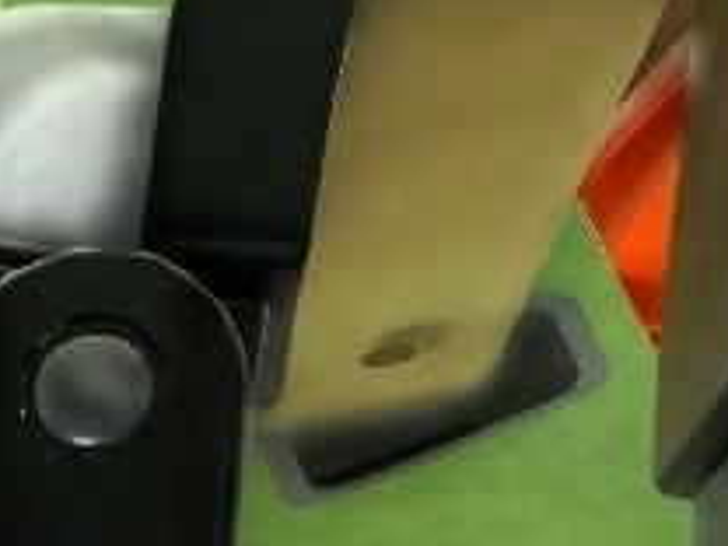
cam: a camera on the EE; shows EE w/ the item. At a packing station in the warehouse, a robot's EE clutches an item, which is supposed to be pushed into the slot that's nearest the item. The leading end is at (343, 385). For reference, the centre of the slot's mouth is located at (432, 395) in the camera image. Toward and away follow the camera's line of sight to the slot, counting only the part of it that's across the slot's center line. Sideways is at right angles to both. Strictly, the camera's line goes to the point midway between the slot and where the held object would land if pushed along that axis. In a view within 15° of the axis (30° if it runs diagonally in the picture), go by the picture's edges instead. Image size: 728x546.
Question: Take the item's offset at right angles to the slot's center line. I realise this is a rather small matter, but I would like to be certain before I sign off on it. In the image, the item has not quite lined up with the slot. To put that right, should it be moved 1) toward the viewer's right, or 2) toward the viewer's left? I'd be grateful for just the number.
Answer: 1
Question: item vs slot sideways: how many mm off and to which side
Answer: 7.2 mm, left
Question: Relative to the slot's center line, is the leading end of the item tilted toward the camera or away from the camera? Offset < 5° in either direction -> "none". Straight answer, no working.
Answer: none
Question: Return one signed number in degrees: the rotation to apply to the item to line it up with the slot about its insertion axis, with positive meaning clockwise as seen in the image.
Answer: -12
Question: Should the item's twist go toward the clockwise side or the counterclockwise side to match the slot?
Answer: counterclockwise
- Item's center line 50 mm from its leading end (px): (428, 140)
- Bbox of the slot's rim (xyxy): [274, 297, 587, 498]
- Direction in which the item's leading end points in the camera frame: [-0.10, 0.51, 0.85]
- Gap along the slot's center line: 0.4 mm
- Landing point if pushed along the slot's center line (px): (343, 386)
